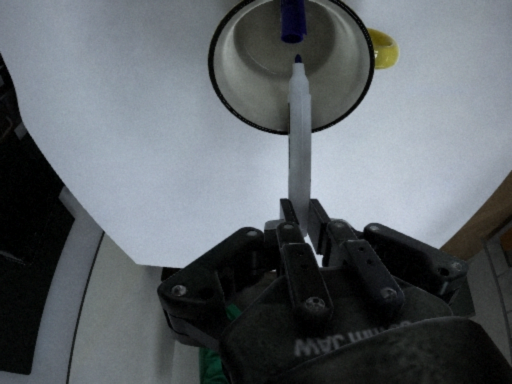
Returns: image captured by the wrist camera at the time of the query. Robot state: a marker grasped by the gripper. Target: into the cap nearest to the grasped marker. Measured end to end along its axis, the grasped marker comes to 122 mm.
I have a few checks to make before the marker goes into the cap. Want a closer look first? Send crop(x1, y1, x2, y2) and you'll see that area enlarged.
crop(250, 10, 350, 110)
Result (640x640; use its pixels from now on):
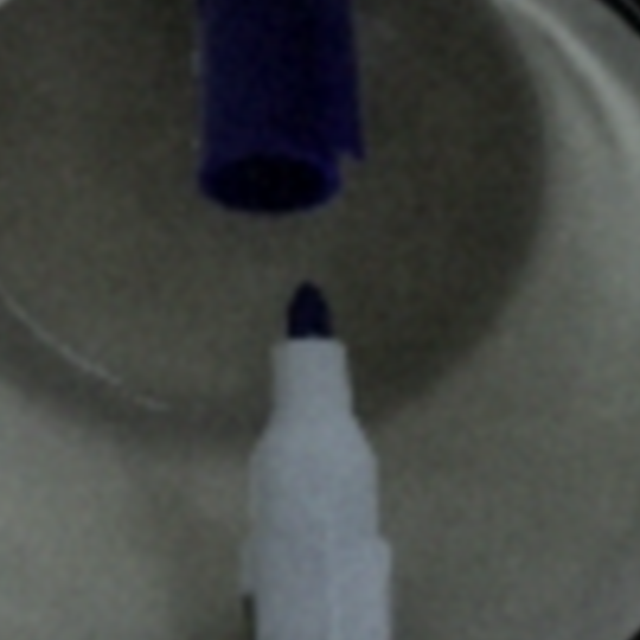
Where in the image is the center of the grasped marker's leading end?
[307, 282]
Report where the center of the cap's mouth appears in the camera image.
[268, 184]
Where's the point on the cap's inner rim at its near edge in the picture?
[266, 154]
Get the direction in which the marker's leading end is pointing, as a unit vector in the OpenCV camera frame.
[-0.01, -0.98, -0.19]
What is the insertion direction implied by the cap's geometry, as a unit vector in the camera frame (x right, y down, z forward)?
[0.02, -1.00, -0.08]
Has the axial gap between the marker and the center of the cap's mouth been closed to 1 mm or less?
No
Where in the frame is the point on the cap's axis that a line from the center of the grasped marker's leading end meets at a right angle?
[271, 306]
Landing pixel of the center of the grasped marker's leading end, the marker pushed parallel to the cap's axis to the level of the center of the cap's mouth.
[303, 157]
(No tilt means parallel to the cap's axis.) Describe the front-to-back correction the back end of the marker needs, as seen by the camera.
Leaning toward the camera
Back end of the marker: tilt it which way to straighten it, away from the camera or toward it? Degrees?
Toward the camera, 6.7°
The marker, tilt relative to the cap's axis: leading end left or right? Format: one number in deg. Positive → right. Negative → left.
-0.9
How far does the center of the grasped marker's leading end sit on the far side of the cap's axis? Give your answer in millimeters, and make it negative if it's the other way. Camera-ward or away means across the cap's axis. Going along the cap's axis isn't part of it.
-5.9
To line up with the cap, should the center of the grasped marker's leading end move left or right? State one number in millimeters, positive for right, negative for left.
-3.8
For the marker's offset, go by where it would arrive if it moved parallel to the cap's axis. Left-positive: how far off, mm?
-3.8 mm
